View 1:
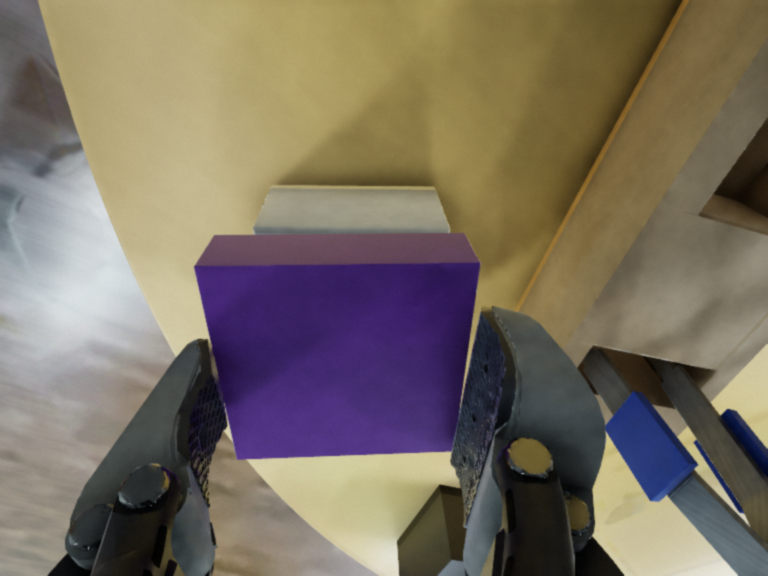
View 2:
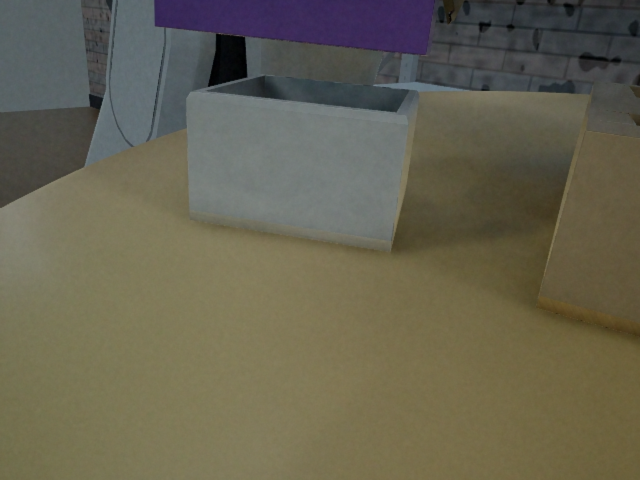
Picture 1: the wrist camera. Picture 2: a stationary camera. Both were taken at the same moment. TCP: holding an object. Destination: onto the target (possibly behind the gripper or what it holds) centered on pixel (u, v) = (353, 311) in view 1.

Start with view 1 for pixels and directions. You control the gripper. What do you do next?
Tilt the object's rear end 3 degrees farther from the camera, pivoting on its leading end. Move the object 2.5 mm right and 0.8 mm farther from the camera. Then guide it straight on.

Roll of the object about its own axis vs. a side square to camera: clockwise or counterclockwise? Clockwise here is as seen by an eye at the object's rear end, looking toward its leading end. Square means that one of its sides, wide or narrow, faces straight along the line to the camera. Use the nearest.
Counterclockwise
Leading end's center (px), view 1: [344, 334]
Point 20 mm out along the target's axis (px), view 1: [352, 352]
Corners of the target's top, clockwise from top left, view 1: [252, 231], [450, 231], [433, 374], [273, 376]
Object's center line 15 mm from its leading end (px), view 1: [344, 367]
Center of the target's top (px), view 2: [319, 90]
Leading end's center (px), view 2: [314, 44]
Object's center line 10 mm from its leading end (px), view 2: [318, 6]
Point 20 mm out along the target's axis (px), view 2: [324, 18]
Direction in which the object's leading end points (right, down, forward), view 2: [-0.10, 0.93, 0.35]
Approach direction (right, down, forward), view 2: [-0.08, 0.92, 0.40]
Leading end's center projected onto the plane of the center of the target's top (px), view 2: [311, 89]
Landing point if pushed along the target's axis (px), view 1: [345, 309]

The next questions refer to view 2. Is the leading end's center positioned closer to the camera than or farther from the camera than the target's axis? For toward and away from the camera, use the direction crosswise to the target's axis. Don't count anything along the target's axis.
Farther

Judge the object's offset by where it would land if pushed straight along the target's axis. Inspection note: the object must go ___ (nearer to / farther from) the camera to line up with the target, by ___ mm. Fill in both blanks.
Nearer to, 1.4 mm
